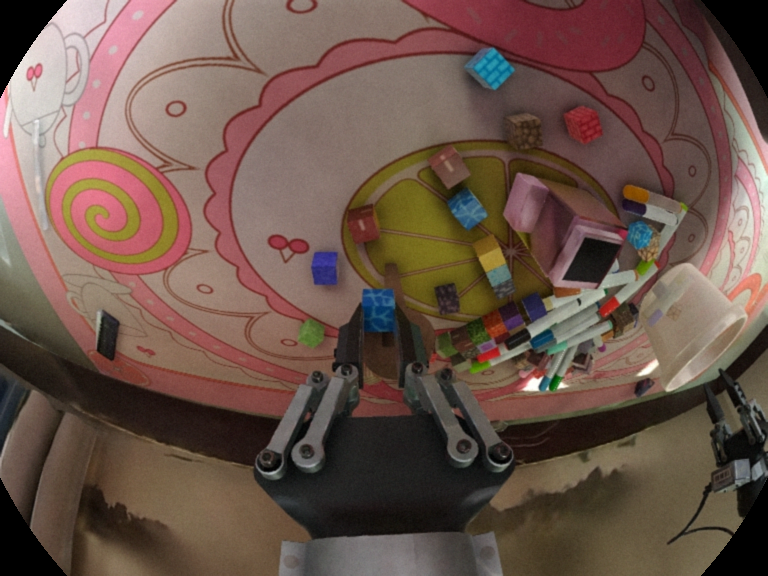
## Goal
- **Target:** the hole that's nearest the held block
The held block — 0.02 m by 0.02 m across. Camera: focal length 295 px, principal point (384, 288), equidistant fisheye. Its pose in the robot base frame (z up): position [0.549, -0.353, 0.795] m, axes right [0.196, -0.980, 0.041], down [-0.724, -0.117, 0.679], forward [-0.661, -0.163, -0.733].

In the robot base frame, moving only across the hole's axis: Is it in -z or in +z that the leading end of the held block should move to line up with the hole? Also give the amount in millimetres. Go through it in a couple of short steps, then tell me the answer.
Move right ≈ 13.5 mm, along [0.17, -0.98, 0.09]
Move away from the camera ≈ -1.0 mm, along [0.02, -0.09, -1.00]
z: 13.5 × 0.09 + -1.0 × -1.0 = 2.2 mm
Answer: 2.2 mm +z

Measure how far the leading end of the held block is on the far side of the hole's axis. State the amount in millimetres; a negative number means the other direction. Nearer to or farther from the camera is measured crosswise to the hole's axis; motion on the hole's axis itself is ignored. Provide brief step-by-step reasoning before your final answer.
Leading end at (378, 322), hole at (397, 333)
Gap along the axis ≈ 9.6 mm
Pushed straight in, it lands at (377, 331)
Its miss has a component of 1.2 px away from the camera
Scale that way ≈ 1.15 px/mm
Offset = 1.2 / 1.15 = 1.0 mm
Answer: 1.0

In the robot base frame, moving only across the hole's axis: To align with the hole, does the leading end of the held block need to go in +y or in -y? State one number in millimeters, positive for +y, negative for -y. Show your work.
Move right ≈ 13.5 mm, along [0.17, -0.98, 0.09]
Move away from the camera ≈ -1.0 mm, along [0.02, -0.09, -1.00]
y: 13.5 × -0.98 + -1.0 × -0.09 = -13.1 mm
Answer: -13.1

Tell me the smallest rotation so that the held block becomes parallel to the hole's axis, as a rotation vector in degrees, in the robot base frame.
[2, -11, 0]

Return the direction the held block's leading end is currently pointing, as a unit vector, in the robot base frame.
[-0.97, -0.17, 0.19]

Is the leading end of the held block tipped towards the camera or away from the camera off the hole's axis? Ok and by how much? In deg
11 degrees towards

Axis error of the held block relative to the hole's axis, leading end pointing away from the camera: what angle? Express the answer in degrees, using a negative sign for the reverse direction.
-11
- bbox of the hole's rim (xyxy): [381, 321, 415, 347]
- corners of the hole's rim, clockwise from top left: (381, 322), (411, 321), (415, 346), (382, 347)
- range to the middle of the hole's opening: 20.0 cm
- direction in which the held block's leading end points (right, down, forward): [-0.02, 0.85, 0.53]
